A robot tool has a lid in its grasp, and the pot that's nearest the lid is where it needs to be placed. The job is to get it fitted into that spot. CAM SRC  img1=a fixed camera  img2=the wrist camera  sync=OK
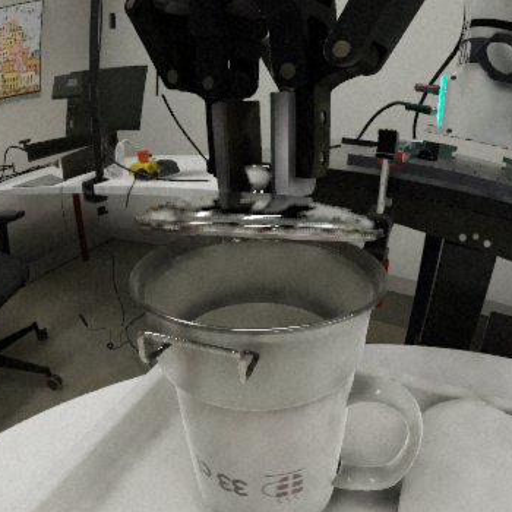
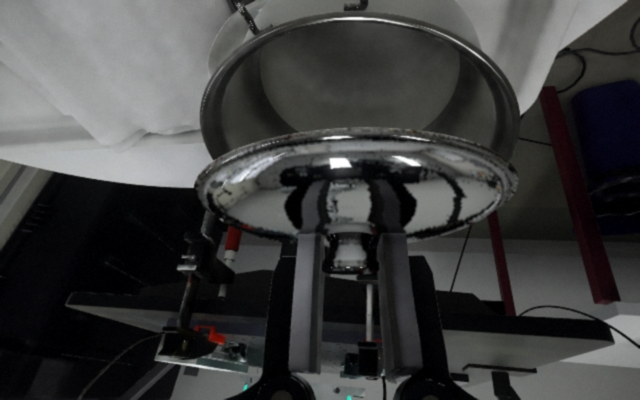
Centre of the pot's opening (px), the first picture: (258, 263)
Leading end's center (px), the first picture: (256, 227)
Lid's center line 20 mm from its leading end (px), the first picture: (260, 175)
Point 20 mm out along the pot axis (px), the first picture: (259, 213)
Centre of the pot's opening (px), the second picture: (350, 161)
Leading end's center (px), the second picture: (351, 197)
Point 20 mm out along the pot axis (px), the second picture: (347, 212)
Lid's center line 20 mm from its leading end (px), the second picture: (352, 260)
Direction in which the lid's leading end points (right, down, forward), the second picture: [0.01, -0.95, 0.32]
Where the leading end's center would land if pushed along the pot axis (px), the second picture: (353, 161)
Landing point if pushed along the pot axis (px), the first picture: (256, 262)
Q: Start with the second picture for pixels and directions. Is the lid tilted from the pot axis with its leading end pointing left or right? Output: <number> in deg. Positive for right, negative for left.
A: -5
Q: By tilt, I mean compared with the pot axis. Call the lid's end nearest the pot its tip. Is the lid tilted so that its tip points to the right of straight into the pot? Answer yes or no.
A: no
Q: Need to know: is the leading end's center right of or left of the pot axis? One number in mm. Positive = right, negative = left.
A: 1
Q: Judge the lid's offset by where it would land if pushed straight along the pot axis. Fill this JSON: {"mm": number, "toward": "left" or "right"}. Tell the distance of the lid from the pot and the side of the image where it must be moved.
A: {"mm": 1, "toward": "left"}
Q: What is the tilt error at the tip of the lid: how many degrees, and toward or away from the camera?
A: 12° toward the camera
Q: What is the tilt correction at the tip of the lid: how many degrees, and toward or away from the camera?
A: 12° away from the camera
